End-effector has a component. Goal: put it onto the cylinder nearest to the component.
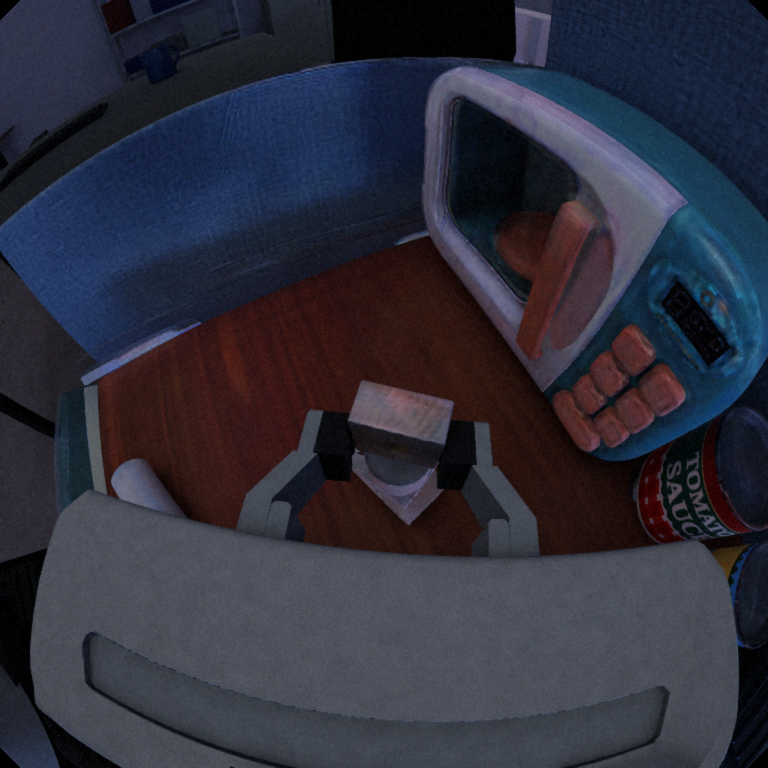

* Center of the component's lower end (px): (399, 441)
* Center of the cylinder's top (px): (399, 451)
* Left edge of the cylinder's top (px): (363, 452)
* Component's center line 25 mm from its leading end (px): (401, 415)
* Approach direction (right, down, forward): [0.03, 0.42, 0.91]
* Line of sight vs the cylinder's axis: 14 deg
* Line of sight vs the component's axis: 18 deg
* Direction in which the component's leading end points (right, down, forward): [0.02, 0.46, 0.89]
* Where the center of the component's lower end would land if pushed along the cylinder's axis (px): (399, 452)
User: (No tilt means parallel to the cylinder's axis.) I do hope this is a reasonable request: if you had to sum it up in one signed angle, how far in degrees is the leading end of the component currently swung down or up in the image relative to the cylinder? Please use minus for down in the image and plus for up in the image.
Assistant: -2°
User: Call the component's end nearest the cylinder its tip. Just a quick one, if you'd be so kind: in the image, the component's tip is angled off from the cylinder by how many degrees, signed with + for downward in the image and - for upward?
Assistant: +2°
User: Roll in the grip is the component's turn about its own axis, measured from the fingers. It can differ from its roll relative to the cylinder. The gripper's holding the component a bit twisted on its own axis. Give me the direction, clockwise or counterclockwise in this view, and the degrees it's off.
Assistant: Clockwise, 10°
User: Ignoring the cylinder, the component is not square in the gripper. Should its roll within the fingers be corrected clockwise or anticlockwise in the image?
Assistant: Anticlockwise
